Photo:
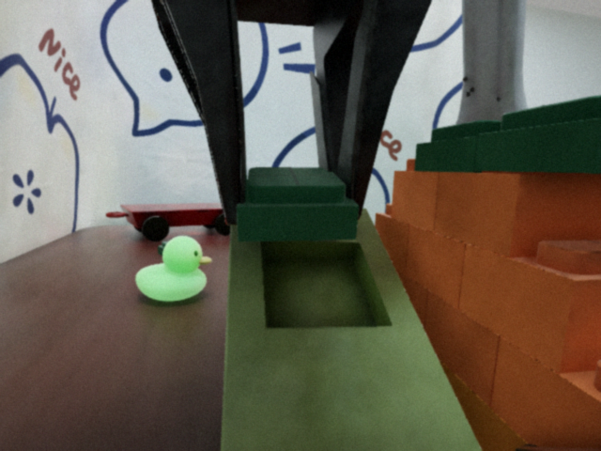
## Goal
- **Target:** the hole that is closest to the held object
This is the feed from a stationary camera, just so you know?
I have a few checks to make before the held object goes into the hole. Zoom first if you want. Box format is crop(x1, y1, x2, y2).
crop(110, 81, 480, 451)
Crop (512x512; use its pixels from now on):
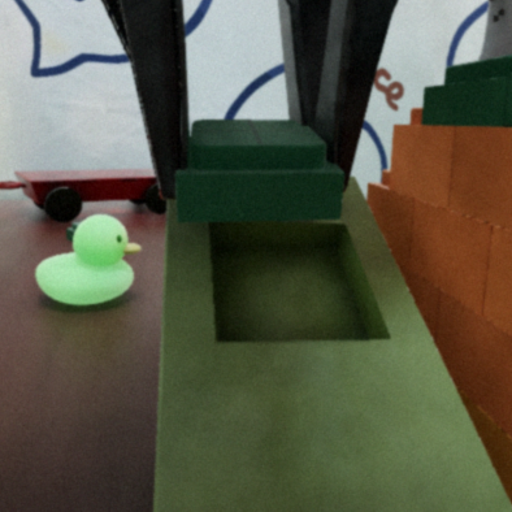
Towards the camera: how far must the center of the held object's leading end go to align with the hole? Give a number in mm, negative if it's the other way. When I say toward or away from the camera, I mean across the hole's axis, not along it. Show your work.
Leading end at [252, 193], hole at [291, 273]
Gap along the axis ≈ 11.7 mm
Pushed straight in, it lands at [245, 233]
Its miss has a component of 29.0 px further from the camera
Scale that way ≈ 3.04 px/mm
Offset = 29.0 / 3.04 = 9.5 mm
=> 9.5
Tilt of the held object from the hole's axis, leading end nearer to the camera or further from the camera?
Nearer
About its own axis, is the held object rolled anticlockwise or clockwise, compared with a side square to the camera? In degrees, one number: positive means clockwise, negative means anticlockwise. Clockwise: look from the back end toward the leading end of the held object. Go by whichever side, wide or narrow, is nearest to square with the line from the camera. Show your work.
Across its leading end, its midline runs from [180, 194] to [322, 192]
Square to the camera, that would run from [181, 192] to [323, 195]
So it's rolled about 6° anticlockwise
=> -6
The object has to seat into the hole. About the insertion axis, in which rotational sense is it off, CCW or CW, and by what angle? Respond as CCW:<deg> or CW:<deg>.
CW:2
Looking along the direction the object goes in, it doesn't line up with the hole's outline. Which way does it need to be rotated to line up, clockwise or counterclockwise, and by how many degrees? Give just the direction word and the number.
counterclockwise 2
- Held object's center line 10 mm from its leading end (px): [253, 149]
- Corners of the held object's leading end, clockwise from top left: [183, 173], [308, 172], [341, 219], [176, 223]
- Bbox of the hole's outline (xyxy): [208, 219, 391, 342]
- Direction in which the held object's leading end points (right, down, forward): [-0.03, 0.94, 0.34]
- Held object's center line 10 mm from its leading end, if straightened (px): [259, 155]
